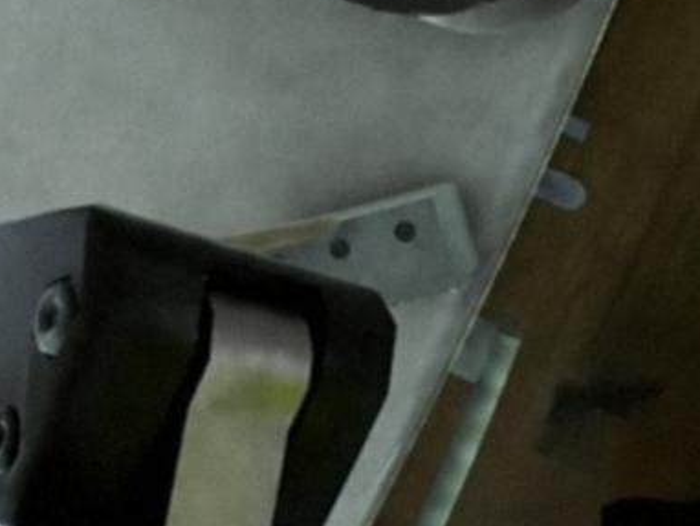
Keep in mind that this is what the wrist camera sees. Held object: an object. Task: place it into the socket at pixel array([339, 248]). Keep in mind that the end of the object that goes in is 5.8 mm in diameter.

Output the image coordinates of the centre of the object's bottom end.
[331, 223]
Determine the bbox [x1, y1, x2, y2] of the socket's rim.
[328, 237, 350, 259]
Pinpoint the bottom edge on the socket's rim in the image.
[339, 259]
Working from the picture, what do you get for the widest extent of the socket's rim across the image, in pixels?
22 px
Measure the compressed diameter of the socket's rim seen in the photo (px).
21 px
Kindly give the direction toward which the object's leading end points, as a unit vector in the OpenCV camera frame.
[0.41, 0.10, 0.91]
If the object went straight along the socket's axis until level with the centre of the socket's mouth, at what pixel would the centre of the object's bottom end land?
[331, 223]
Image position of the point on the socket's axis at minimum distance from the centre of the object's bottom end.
[339, 249]
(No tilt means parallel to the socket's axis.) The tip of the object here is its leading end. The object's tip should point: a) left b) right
a
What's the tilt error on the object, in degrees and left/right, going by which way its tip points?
5° right
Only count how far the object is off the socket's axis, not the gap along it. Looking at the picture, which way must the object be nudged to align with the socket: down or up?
Down
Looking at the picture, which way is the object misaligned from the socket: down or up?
Up
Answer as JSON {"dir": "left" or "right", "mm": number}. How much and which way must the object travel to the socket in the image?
{"dir": "right", "mm": 2.6}
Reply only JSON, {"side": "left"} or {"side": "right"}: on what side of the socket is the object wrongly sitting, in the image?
{"side": "left"}
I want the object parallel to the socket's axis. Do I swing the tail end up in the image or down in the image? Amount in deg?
Down, 4°
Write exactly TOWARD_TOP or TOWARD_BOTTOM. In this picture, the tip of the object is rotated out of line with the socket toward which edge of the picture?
TOWARD_BOTTOM
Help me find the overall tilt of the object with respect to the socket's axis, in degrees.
6°
